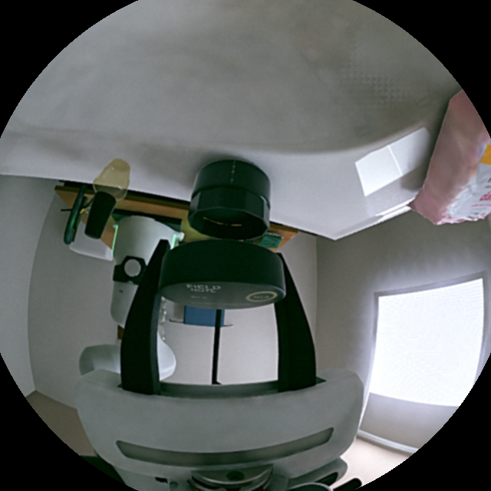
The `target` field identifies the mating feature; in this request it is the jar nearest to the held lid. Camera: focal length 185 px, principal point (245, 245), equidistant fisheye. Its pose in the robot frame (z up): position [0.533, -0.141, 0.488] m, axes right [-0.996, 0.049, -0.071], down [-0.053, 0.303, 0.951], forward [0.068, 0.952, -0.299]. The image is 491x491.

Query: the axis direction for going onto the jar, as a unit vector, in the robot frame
[0.00, 0.00, -1.00]

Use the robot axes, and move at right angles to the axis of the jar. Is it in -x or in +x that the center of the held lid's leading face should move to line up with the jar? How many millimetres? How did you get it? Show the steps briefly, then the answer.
Move right ≈ 0.5 mm, along [-0.98, 0.19, 0.00]
Move away from the camera ≈ 25.3 mm, along [0.19, 0.98, 0.00]
x: 0.5 × -0.98 + 25.3 × 0.19 = 4.3 mm
=> +x, 4.3 mm

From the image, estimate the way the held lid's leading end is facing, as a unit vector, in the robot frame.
[0.11, 0.19, -0.98]

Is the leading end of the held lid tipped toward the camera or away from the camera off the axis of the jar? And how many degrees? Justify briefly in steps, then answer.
If it were straight, the held lid would be seen about 80° from end-on
It's seen about 68° from end-on
Its back end leans 80 - 68 = 12° toward the camera, so its leading end points away from the camera
=> away, 12 degrees

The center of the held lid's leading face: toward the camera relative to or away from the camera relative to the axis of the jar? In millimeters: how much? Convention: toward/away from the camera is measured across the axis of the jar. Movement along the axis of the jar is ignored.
toward, 25.3 mm

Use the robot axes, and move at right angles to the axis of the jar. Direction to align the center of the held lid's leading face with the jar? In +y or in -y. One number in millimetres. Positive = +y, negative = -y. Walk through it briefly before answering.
Move right ≈ 0.5 mm, along [-0.98, 0.19, 0.00]
Move away from the camera ≈ 25.3 mm, along [0.19, 0.98, 0.00]
y: 0.5 × 0.19 + 25.3 × 0.98 = 24.9 mm
=> 24.9

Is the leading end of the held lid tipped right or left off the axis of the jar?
left

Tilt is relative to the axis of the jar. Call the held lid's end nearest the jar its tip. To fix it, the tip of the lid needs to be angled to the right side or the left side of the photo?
It needs to be angled to the right side.

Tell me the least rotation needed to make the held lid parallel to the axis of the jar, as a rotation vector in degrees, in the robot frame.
[-11, 6, 0]
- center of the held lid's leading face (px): (222, 268)
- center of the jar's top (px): (227, 227)
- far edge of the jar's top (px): (226, 240)
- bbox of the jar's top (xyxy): [187, 207, 268, 240]
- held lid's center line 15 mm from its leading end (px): (221, 292)
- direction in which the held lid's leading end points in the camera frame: [-0.03, -0.88, 0.48]
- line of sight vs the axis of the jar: 67 degrees
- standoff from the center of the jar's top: 38.0 mm
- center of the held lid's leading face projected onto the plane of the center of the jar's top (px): (228, 213)
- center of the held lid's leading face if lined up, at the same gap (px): (222, 274)
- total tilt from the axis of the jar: 13 degrees
